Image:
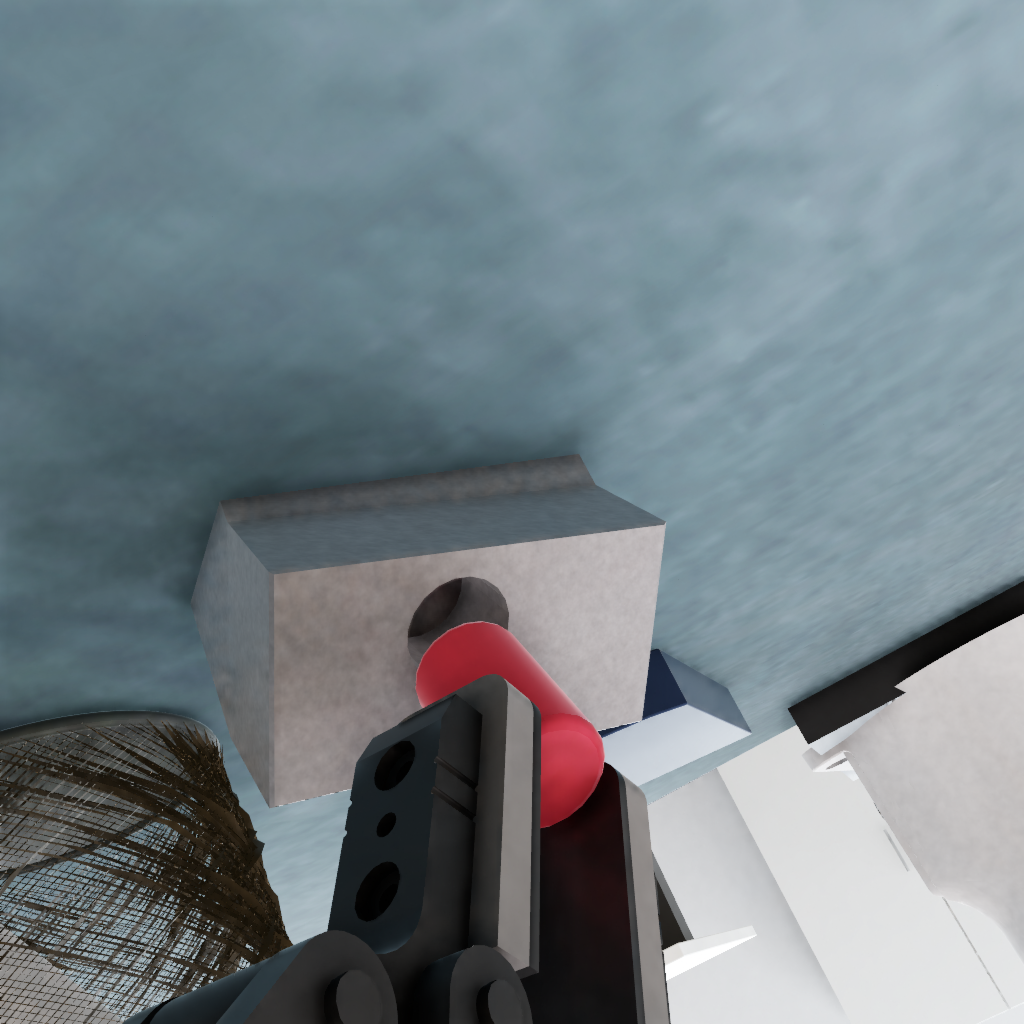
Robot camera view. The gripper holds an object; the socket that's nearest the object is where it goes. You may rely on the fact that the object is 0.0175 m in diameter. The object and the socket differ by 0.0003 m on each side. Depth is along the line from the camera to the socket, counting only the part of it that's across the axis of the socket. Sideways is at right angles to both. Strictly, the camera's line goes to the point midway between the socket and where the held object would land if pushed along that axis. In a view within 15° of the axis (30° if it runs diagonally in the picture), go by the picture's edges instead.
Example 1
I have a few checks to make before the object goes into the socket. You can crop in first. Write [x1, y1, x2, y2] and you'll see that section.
[270, 420, 650, 800]
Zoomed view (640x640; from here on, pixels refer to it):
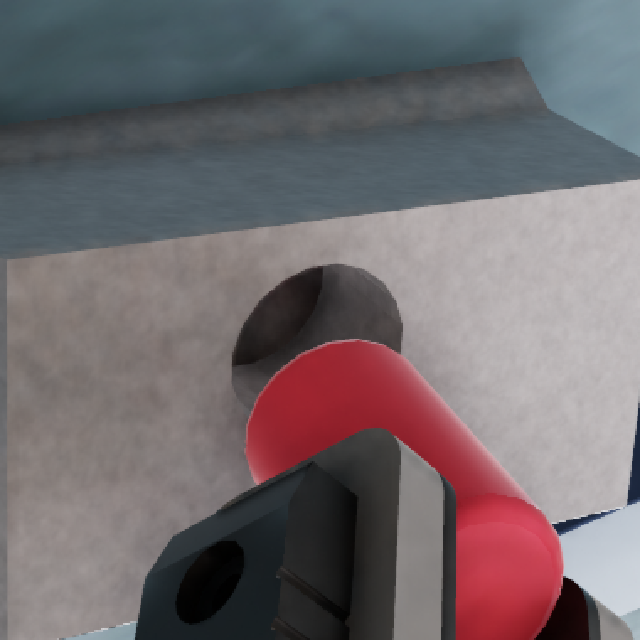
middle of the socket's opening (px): (319,353)
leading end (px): (331,420)
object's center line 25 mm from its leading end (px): (448,573)
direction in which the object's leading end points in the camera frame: [-0.41, -0.36, 0.84]
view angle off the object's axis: 38°
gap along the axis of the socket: 9.0 mm
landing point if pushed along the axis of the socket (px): (289,379)

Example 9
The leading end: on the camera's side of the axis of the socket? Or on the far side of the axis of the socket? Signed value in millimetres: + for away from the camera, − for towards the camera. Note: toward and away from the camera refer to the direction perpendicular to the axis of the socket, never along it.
-0.5

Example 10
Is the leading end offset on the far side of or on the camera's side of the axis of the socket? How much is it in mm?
camera's side, 0.5 mm

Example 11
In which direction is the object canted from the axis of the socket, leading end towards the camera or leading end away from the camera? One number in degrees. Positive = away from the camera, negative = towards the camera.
1

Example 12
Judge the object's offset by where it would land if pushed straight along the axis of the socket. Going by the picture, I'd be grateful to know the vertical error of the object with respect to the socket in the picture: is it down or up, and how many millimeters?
Down, 3.8 mm

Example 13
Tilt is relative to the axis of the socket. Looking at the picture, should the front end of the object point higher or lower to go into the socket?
lower
